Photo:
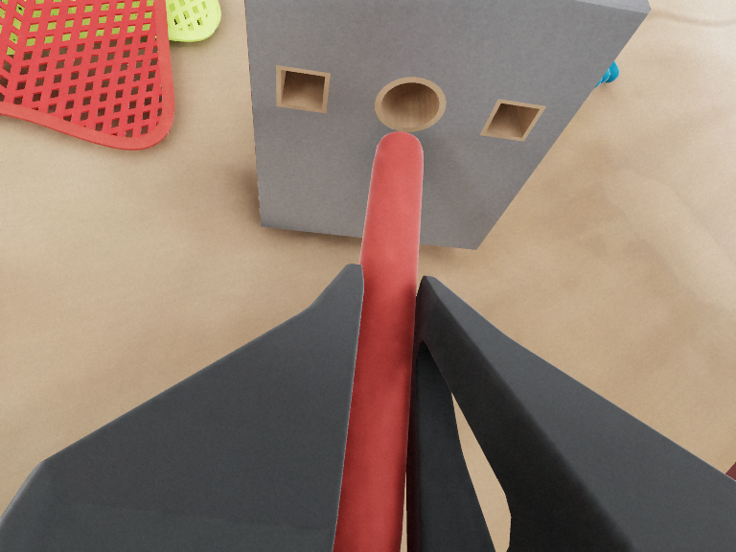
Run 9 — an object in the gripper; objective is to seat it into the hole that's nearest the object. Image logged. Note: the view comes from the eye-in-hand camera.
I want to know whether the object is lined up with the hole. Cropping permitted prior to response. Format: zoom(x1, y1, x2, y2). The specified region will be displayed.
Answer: zoom(210, 20, 560, 370)
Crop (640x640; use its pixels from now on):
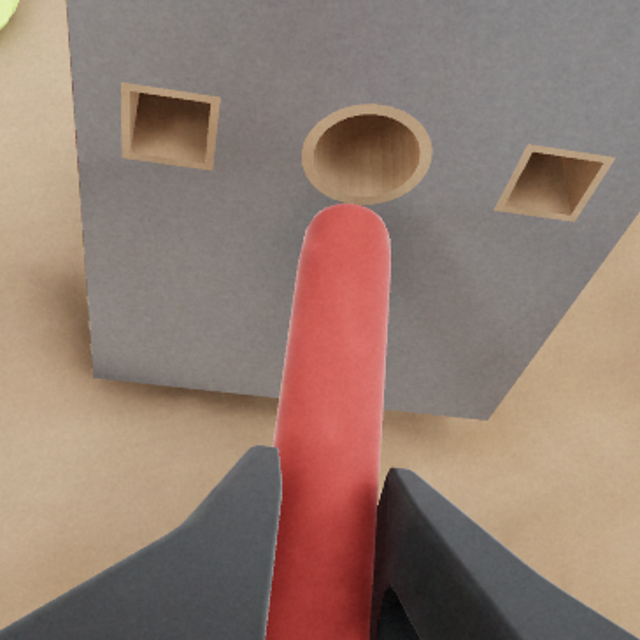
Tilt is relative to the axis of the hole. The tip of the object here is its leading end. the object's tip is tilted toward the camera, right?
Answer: no
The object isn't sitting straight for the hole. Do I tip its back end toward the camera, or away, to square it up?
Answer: Away
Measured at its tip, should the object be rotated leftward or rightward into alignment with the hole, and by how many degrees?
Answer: Leftward, 4°
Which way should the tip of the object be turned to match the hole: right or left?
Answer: Left
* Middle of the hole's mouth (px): (366, 157)
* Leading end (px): (347, 230)
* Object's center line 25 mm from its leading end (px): (334, 371)
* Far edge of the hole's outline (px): (366, 196)
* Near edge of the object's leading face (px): (347, 199)
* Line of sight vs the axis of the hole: 43 degrees
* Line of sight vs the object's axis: 46 degrees
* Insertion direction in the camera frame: [0.03, -0.89, 0.46]
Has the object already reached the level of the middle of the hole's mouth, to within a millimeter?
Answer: No
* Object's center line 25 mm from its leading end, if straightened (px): (348, 374)
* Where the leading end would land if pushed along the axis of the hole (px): (347, 157)
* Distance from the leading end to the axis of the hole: 2.9 mm
